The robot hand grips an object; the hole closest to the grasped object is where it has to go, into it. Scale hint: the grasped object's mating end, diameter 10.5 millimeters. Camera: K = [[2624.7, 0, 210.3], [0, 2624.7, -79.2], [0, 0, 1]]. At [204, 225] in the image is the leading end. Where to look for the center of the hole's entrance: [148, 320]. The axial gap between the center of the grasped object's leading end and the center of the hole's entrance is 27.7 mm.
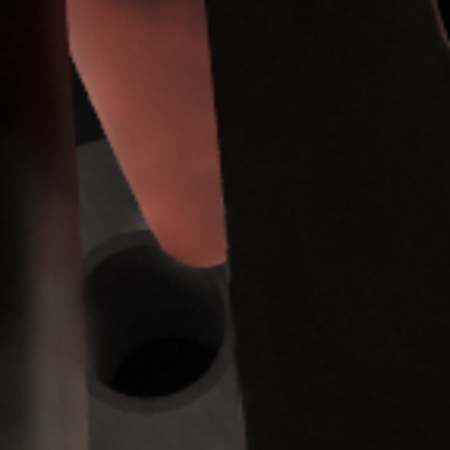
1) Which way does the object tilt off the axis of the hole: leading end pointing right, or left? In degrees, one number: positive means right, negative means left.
1

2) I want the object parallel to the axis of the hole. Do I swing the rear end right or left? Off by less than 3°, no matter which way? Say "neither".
neither

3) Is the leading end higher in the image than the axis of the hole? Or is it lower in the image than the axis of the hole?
higher

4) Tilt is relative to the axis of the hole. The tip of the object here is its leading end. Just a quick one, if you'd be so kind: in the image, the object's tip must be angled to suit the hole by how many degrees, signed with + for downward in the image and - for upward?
-5°

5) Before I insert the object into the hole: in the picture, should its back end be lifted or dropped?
Dropped

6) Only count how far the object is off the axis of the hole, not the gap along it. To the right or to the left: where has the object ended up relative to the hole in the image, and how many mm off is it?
To the right, 5.2 mm

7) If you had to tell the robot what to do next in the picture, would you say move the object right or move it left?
I'd say move it left.
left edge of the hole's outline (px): [71, 321]
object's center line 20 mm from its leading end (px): [183, 113]
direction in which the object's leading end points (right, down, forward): [0.06, 0.42, 0.90]
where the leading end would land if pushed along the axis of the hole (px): [219, 312]
